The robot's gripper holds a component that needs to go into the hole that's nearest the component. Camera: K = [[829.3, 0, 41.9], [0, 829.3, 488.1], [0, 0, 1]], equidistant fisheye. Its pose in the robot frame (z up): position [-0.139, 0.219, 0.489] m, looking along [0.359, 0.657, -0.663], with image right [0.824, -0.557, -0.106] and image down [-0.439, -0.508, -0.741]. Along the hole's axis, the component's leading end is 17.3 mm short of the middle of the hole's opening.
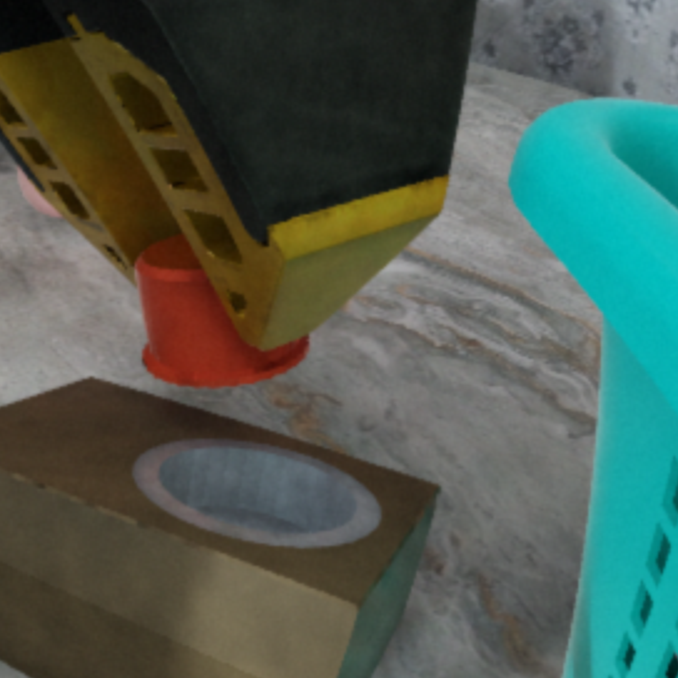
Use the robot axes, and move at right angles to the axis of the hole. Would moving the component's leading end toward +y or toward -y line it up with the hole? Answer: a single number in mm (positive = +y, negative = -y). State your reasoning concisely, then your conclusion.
Move to the right ≈ 10.0 mm, along [0.63, -0.77, -0.09]
Move further from the camera ≈ -23.0 mm, along [0.71, 0.62, -0.33]
y: 10.0 × -0.77 + -23.0 × 0.62 = -22.0 mm
Final answer: -22.0

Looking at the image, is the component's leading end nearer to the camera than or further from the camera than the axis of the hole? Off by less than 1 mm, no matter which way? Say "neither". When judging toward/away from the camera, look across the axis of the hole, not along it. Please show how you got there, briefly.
Leading end at (226, 350), hole at (258, 486)
Gap along the axis ≈ 17.3 mm
Pushed straight in, it lands at (213, 433)
Its miss has a component of 43.3 px further from the camera
Scale that way ≈ 1.88 px/mm
Offset = 43.3 / 1.88 = 23.0 mm
Final answer: Further

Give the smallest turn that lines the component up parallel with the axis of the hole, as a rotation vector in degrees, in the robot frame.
[3, 17, -4]

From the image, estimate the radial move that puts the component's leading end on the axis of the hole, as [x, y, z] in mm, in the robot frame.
[-10.0, -22.0, 6.7]

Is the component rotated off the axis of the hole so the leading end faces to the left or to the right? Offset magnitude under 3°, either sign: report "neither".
Right

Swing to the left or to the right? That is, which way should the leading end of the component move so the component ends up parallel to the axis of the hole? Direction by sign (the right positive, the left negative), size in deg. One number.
-14

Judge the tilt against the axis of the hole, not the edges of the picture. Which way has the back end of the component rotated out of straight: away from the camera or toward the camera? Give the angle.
Toward the camera, 11°

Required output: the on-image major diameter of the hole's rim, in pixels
201

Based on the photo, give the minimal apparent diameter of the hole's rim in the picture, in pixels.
78

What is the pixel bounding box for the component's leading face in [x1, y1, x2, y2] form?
[143, 318, 310, 388]

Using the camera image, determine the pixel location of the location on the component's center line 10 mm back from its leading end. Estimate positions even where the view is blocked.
(220, 302)

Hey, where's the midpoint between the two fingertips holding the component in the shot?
(227, 332)

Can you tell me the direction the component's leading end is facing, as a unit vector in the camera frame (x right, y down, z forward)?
[0.21, 0.84, 0.51]

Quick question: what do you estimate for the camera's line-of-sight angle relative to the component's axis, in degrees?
67

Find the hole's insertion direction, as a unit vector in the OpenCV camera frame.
[-0.08, 0.91, 0.41]

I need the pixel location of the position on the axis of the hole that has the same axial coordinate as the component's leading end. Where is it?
(276, 391)
